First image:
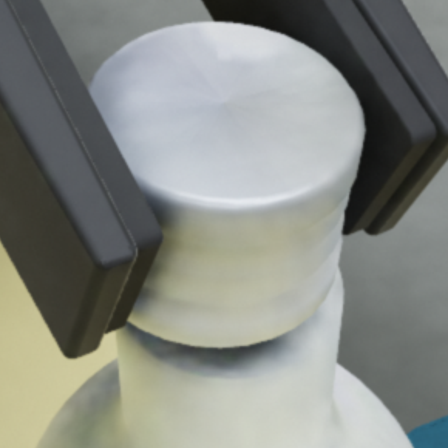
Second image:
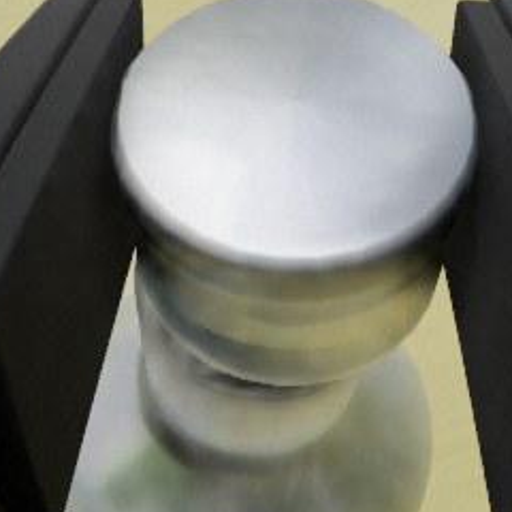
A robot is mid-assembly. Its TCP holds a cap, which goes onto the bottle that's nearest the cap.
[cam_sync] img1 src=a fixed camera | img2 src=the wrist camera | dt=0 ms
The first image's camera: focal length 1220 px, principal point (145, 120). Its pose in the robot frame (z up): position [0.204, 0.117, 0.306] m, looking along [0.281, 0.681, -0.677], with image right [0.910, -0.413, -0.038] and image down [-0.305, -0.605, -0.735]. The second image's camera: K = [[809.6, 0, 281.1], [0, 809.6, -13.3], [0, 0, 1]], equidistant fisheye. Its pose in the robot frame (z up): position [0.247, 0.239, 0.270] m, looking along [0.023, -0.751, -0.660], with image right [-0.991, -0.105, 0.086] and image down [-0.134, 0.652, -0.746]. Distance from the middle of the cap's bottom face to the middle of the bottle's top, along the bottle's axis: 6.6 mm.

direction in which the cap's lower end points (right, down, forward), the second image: [-0.02, 0.76, 0.64]
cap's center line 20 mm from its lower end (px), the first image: (222, 119)
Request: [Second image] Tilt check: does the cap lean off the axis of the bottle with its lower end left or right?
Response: right
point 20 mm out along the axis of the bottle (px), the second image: (280, 166)
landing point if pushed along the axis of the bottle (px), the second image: (283, 284)
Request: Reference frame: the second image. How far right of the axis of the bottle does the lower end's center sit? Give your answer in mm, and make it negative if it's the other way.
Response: +2.1
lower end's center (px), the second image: (289, 253)
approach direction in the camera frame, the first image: [0.04, 0.74, 0.68]
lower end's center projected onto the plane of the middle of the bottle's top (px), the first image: (208, 288)
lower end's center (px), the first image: (208, 251)
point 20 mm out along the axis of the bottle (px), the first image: (228, 164)
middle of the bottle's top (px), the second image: (264, 276)
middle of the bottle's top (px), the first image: (227, 285)
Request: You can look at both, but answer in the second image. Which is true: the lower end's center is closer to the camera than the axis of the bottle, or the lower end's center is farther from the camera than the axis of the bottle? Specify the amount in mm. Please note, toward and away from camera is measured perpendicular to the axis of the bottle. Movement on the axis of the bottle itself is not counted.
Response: closer, 0.5 mm
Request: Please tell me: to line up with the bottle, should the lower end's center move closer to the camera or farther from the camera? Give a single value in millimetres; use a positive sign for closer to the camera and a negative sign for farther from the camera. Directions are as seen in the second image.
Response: -0.5
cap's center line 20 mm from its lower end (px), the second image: (295, 121)
